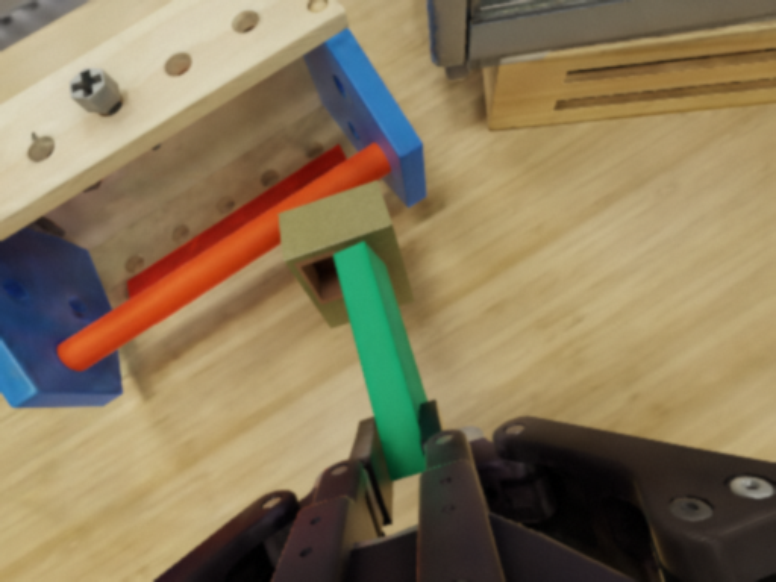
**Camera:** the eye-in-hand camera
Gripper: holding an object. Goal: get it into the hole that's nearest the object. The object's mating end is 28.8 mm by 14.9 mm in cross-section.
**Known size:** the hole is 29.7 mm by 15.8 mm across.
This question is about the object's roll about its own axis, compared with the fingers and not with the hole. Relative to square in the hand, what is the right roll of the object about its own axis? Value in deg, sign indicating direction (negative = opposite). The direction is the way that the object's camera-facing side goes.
-9

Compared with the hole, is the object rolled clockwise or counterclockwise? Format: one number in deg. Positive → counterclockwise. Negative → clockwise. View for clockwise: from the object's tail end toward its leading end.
10

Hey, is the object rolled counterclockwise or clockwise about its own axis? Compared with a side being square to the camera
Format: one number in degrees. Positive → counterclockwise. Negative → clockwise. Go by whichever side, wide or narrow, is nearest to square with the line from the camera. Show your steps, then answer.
Across its leading end, its midline runs from (345,265) to (375,253)
Square to the camera, that would run from (344,264) to (376,255)
So it's rolled about 15° counterclockwise
Final answer: 15

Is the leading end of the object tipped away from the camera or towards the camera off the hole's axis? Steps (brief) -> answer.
If it were straight, the object would be seen about 49° from end-on
It's seen about 63° from end-on
Its tail end leans 63 - 49 = 14° away from the camera, so its leading end points towards the camera
Final answer: Towards

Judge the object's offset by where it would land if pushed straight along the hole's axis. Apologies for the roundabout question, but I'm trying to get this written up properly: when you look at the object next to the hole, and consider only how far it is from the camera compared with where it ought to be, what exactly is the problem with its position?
It's too close to the camera

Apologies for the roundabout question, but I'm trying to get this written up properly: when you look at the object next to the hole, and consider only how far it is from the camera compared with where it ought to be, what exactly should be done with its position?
Move it farther from the camera

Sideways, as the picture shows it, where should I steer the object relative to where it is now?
Further left

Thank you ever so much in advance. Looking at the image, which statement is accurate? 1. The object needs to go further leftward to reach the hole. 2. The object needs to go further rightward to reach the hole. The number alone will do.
1

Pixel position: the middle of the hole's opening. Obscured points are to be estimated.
(327,279)

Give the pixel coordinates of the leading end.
(360,259)

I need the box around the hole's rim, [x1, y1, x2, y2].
[300, 255, 350, 300]

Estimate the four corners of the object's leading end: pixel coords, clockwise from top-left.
(332,254), (364,240), (385,264), (357,275)

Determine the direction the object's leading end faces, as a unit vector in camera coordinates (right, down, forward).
[-0.27, -0.89, 0.37]

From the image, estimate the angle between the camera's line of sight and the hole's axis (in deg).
51

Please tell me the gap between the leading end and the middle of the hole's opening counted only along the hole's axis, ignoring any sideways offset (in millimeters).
8.2

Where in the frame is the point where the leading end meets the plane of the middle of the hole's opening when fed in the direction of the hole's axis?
(357,246)

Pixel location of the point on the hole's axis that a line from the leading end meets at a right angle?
(329,292)

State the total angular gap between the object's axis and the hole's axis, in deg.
14
